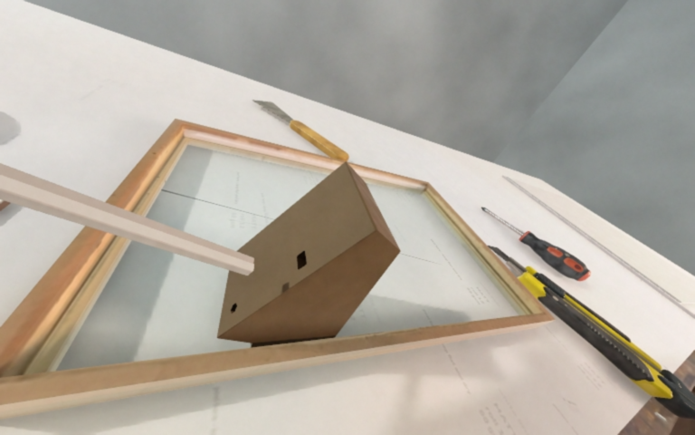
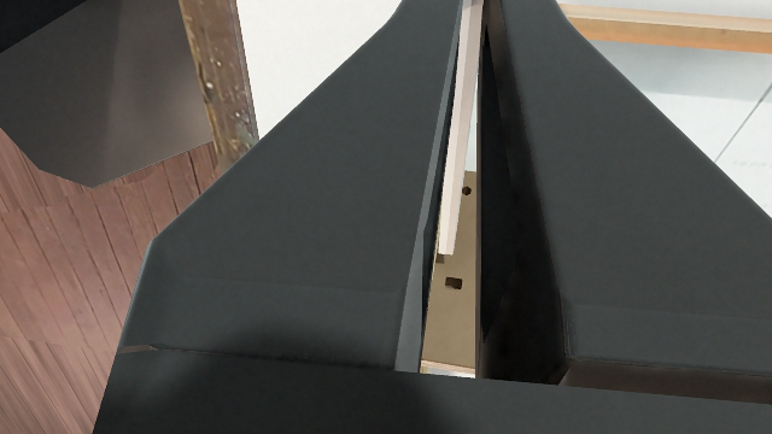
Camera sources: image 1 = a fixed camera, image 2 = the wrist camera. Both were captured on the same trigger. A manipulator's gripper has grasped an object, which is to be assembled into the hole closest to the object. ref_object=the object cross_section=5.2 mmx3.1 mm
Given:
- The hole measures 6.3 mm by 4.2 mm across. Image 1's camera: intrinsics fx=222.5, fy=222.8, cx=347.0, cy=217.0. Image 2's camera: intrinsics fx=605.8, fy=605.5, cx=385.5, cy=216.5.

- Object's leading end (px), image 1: (251, 266)
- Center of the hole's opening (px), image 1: (301, 259)
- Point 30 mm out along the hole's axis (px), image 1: (220, 218)
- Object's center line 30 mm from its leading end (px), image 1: (128, 224)
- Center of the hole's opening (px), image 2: (453, 283)
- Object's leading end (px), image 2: (446, 250)
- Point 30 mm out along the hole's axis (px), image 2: (458, 259)
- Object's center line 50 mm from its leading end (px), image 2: (453, 185)
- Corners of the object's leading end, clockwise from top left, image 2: (439, 245), (454, 247), (452, 255), (438, 253)
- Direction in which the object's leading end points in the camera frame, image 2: [0.05, 0.41, 0.91]
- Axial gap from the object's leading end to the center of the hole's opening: 14.4 mm
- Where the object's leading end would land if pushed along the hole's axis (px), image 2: (444, 262)
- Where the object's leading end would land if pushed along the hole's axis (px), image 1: (287, 281)
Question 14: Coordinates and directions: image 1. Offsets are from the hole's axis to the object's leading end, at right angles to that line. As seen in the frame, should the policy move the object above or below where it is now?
Above
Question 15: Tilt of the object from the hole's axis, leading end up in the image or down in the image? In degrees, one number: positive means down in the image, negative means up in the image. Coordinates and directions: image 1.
-3
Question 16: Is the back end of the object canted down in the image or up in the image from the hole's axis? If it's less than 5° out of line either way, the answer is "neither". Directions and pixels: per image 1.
neither
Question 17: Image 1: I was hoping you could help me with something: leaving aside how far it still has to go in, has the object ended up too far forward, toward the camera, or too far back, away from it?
back
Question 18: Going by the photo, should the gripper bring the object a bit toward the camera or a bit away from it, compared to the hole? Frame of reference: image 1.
A bit toward the camera, 2.1 mm.
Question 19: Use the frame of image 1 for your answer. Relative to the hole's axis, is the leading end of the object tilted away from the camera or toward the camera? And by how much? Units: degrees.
Toward, 2°
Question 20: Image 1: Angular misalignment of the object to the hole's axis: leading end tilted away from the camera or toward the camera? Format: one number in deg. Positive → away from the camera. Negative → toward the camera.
-2
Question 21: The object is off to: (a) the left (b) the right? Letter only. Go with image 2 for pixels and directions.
a
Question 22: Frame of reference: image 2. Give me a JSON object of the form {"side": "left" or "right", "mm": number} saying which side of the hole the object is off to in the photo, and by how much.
{"side": "left", "mm": 4.6}
